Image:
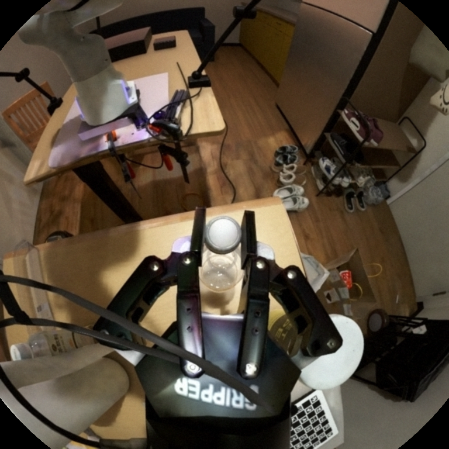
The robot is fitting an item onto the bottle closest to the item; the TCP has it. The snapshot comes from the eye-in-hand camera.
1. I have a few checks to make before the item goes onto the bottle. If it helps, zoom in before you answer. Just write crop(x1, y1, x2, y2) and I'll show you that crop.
crop(180, 200, 280, 300)
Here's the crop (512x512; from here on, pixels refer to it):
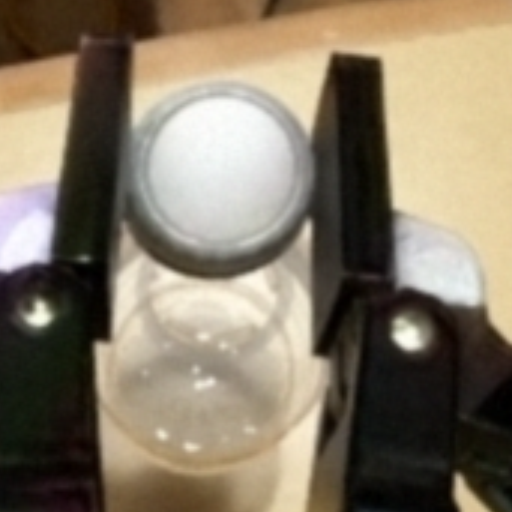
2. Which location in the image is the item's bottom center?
[216, 182]
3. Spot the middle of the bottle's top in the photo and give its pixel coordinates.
[216, 279]
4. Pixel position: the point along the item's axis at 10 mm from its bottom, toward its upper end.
[220, 170]
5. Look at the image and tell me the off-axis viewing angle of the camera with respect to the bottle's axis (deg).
12
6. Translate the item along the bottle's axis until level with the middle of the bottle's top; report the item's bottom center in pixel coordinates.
[207, 253]
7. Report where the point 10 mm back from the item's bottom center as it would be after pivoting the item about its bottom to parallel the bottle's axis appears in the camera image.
[219, 160]
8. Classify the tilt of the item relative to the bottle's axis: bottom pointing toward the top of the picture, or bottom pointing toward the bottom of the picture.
Up
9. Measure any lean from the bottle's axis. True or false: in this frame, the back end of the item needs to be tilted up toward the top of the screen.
True
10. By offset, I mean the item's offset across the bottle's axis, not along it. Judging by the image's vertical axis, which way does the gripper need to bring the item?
Down
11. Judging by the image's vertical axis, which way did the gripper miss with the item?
Up
